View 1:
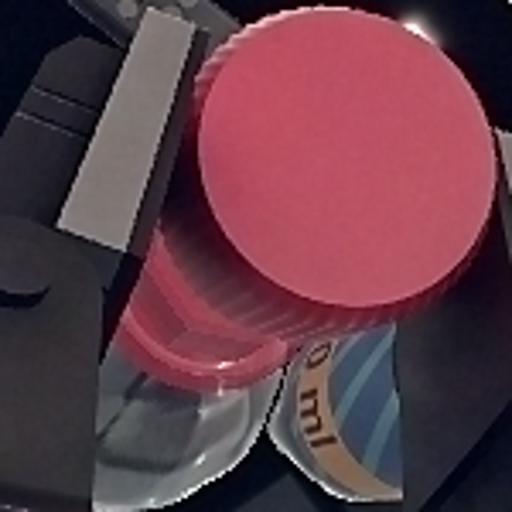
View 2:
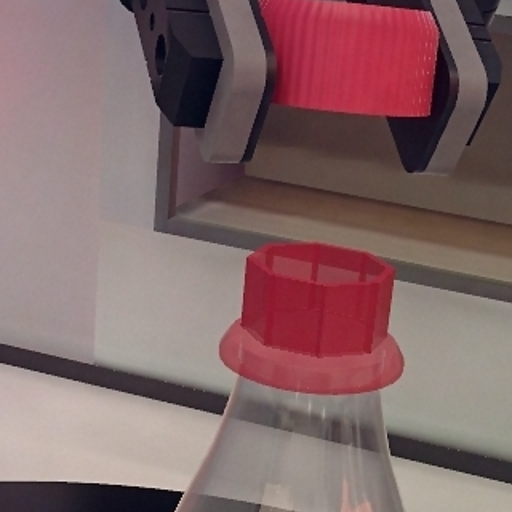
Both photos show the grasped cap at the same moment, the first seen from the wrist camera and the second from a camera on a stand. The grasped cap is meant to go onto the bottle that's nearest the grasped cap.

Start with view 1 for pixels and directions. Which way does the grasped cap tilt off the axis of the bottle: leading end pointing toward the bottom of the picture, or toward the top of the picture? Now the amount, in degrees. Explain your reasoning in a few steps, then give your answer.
Leading end at [303, 194]
10 mm back along its center line: [332, 169]
If it were straight, that would be at [338, 160]
The difference has a component of 9.1 px toward the bottom of the picture
At about 10.13 px/mm, that's 9.1 / 10.13 = 0.9 mm
Its tail end leans asin(0.9 / 10) = 5° that way, so its leading end points toward the top of the picture
Final answer: Up, 5°

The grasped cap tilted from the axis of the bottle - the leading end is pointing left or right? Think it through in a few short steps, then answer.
Leading end at [303, 194]
10 mm back along its center line: [332, 169]
If it were straight, that would be at [338, 160]
The difference has a component of 6.1 px left
At about 10.23 px/mm, that's 6.1 / 10.23 = 0.6 mm
Its tail end leans asin(0.6 / 10) = 3° that way, so its leading end points right
Final answer: Right

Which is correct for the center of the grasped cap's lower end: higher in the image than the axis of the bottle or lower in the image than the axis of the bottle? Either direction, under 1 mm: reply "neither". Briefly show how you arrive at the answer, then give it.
Leading end at [303, 194], bottle at [240, 248]
Gap along the axis ≈ 26.3 mm
Pushed straight on, it lands at [234, 259]
Its miss has a component of 11.4 px toward the bottom of the picture
Scale that way ≈ 7.69 px/mm
Offset = 11.4 / 7.69 = 1.5 mm
Final answer: Lower
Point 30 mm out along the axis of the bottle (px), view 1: [323, 168]
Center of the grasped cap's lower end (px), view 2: [336, 104]
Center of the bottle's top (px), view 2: [321, 263]
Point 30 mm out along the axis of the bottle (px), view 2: [340, 83]
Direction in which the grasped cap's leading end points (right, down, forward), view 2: [-0.10, 0.96, 0.25]
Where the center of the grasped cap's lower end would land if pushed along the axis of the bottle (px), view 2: [320, 260]

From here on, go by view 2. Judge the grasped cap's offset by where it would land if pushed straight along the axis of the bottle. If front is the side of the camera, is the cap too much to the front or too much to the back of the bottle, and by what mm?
Too much to the back, 1.7 mm.

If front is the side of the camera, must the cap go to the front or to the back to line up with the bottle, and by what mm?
To the front, 1.7 mm.
